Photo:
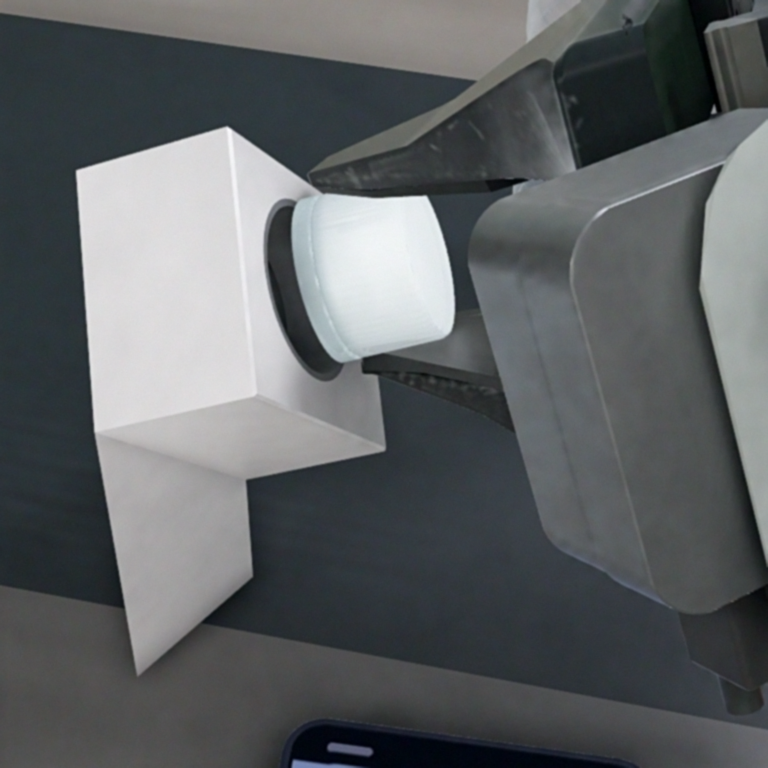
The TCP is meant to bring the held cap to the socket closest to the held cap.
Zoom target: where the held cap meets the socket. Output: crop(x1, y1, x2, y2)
crop(180, 50, 510, 380)
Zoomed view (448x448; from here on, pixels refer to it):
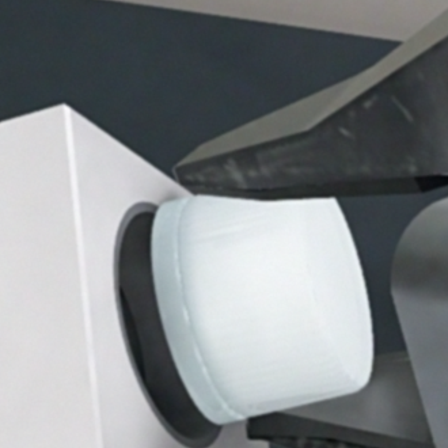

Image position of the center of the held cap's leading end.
(196, 313)

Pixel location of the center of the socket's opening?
(173, 325)

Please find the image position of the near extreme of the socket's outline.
(127, 337)

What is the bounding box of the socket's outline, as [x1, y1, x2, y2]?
[118, 212, 224, 439]

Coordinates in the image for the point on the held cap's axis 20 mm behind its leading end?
(333, 279)

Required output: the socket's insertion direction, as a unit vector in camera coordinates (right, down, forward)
[-0.91, 0.20, 0.35]

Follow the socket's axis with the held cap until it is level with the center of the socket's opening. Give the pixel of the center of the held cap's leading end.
(176, 318)

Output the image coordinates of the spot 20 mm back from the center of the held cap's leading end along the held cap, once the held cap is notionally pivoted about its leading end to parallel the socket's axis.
(329, 280)

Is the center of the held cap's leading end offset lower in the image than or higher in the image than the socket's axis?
higher

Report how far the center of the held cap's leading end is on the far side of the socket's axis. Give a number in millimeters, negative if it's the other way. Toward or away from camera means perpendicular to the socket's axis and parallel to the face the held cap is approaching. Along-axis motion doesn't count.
+1.7

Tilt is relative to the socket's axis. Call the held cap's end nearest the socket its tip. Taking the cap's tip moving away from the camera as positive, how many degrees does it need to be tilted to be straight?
5°
